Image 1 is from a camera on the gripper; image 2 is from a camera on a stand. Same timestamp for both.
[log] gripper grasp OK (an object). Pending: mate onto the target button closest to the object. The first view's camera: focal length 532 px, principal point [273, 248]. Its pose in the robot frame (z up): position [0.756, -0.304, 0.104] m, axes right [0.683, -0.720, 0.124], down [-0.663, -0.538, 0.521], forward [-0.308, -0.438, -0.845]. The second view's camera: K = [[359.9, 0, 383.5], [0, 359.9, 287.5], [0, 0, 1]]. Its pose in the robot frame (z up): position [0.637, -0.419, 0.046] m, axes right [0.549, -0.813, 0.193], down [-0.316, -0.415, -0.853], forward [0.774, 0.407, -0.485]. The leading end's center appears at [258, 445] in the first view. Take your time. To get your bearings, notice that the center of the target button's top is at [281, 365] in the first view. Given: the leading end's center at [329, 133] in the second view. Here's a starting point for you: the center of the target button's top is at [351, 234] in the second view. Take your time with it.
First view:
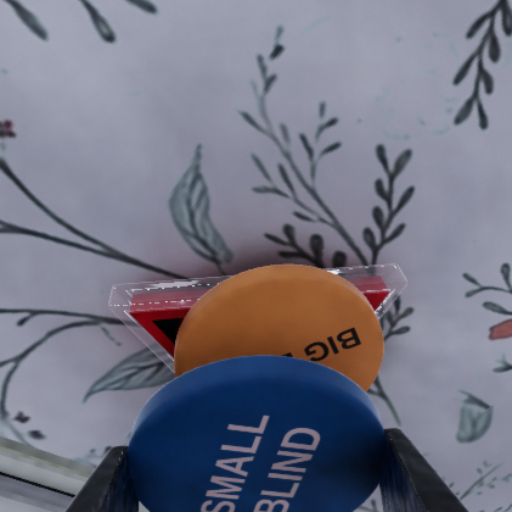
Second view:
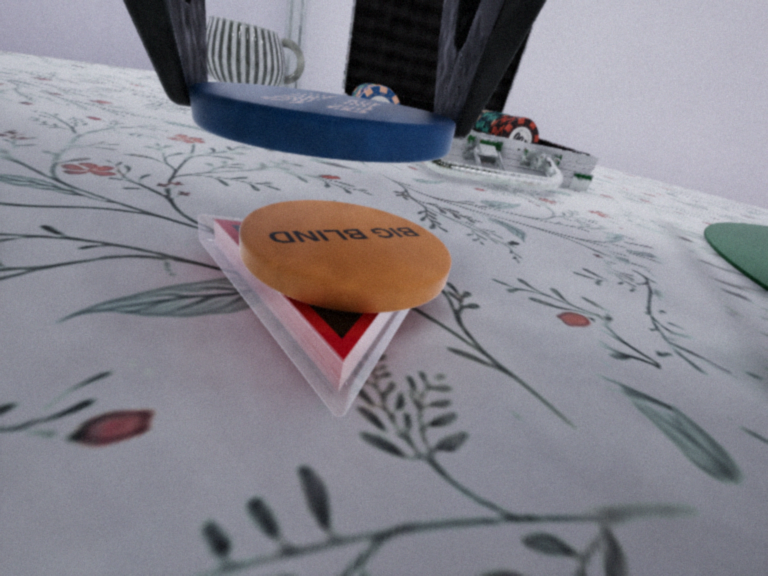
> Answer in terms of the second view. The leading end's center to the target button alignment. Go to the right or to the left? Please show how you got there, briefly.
Leading end at [329, 133], target button at [351, 234]
Gap along the axis ≈ 21.1 mm
Pushed straight on, it lands at [318, 230]
Its miss has a component of 32.8 px to the left
Scale that way ≈ 4.35 px/mm
Offset = 32.8 / 4.35 = 7.5 mm
So: Right

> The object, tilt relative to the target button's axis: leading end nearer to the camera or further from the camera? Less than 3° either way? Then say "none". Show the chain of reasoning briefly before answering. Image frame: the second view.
If it were straight, the object would be seen about 82° from end-on
It's seen about 82° from end-on
Its back end leans 82 - 82 = 0°
So: none

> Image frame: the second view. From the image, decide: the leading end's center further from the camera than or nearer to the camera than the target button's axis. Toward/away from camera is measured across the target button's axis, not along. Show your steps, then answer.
The second view: leading end at [329, 133], target button at [351, 234]
The first view: leading end at [258, 445], target button at [281, 365]
Let g be the gap along the axis, d the offset away from the second view's camera, and s the offset to the right in the second view
s ≈ -7.5 mm
In the second view it looks 19.1 mm out along the axis: 0.93 g + 0.37 d + 0.02 s = 19.1
In the first view it looks 14.2 mm out along the axis: 0.7 g - 0.69 d + 0.17 s = 14.2
Solving: g = 21.1 mm, d = -1.0 mm
So: Nearer

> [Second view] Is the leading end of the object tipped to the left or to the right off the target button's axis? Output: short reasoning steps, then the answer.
Leading end at [329, 133]
10 mm back along its center line: [332, 76]
If it were straight, that would be at [335, 76]
The difference has a component of 3.3 px to the left
At about 5.46 px/mm, that's 3.3 / 5.46 = 0.6 mm
Its back end leans asin(0.6 / 10) = 3° that way, so its leading end points to the right
So: Right
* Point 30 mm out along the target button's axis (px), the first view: [304, 481]
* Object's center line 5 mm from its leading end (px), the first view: [259, 468]
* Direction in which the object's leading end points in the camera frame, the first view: [-0.06, -0.53, 0.84]
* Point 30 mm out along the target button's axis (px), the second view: [373, 91]
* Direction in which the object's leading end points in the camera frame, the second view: [-0.13, 0.85, 0.51]
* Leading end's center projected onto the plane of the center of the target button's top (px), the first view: [248, 369]

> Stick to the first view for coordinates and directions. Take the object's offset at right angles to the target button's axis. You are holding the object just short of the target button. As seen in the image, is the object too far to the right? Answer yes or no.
No
